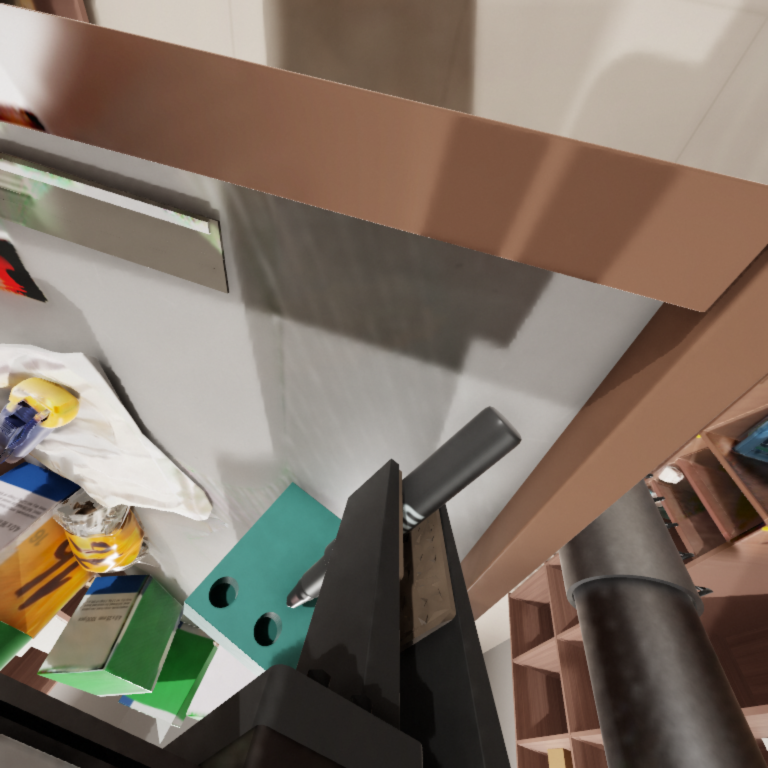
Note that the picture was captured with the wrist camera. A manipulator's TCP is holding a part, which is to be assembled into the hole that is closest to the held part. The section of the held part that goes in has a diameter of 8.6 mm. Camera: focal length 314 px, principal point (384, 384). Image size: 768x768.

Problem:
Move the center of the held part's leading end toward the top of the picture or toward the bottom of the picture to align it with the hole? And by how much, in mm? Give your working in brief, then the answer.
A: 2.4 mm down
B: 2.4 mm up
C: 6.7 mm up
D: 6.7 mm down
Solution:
Leading end at (287, 604), hole at (268, 628)
Gap along the axis ≈ 15.1 mm
Pushed straight in, it lands at (280, 611)
Its miss has a component of 18.3 px toward the top of the picture
Scale that way ≈ 2.73 px/mm
Offset = 18.3 / 2.73 = 6.7 mm
So: D

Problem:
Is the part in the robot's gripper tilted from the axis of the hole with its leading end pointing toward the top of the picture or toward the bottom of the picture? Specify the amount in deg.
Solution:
Down, 16°

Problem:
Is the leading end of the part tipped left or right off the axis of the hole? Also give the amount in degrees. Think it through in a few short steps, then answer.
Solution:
Leading end at (287, 604)
50 mm back along its center line: (361, 542)
If it were straight, that would be at (320, 572)
The difference has a component of 42.8 px right
At about 2.6 px/mm, that's 42.8 / 2.6 = 16.5 mm
Its back end leans asin(16.5 / 50) = 19° that way, so its leading end points left
So: Left, 19°

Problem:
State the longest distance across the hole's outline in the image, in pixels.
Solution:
36 px

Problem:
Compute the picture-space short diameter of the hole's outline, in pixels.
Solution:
27 px

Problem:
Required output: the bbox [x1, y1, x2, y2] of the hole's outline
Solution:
[253, 612, 282, 646]

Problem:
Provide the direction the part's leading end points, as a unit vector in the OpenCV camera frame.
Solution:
[-0.67, 0.69, 0.28]

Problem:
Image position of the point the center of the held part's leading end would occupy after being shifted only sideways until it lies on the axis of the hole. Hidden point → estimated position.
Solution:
(274, 622)
